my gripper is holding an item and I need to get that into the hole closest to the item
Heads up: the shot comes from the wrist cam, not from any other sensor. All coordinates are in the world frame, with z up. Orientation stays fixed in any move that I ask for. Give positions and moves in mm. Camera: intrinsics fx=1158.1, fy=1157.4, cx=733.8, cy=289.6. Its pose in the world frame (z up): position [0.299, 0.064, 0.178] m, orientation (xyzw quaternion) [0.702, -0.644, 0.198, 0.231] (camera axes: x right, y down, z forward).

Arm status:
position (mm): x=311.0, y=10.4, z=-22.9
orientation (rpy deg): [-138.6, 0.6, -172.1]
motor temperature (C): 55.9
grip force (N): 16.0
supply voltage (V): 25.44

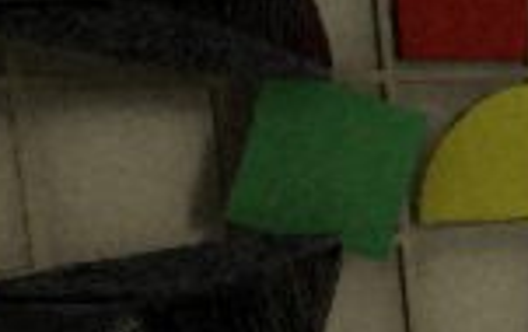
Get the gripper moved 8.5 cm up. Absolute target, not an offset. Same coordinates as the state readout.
x=311.0, y=10.4, z=62.1

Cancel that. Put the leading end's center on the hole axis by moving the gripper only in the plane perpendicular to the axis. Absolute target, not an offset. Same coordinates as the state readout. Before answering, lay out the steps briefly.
Now at x=311.0, y=10.4, z=-22.9
Move by x=1.1, y=-1.8, z=0.0
x: 311.0 + 1.1 = 312.1
y: 10.4 - 1.8 = 8.6
z: -22.9 + 0.0 = -22.9
Final answer: x=312.1, y=8.6, z=-22.9
